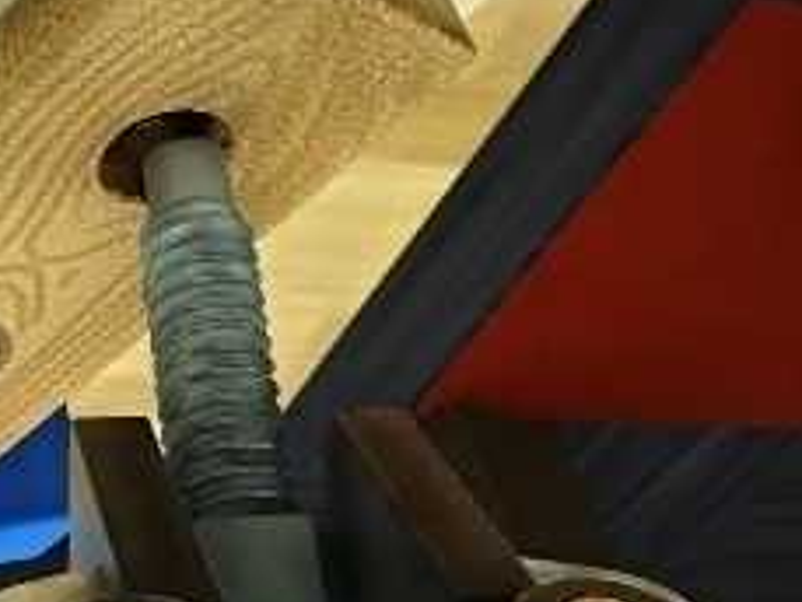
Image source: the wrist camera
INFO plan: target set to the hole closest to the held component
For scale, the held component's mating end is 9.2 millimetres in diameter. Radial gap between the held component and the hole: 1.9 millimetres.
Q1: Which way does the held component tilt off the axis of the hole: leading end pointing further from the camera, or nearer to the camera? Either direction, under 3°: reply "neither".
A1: nearer
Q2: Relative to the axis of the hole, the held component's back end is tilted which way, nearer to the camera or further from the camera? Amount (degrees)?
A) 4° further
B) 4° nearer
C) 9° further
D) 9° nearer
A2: A
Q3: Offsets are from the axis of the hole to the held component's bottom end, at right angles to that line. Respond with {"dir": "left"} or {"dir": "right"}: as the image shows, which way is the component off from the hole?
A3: {"dir": "right"}
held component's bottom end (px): [185, 159]
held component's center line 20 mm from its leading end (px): [209, 333]
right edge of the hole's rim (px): [228, 136]
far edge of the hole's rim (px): [179, 195]
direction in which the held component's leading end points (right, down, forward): [-0.05, -0.85, 0.53]
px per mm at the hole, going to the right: 10.0
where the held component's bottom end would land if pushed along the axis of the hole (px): [180, 147]
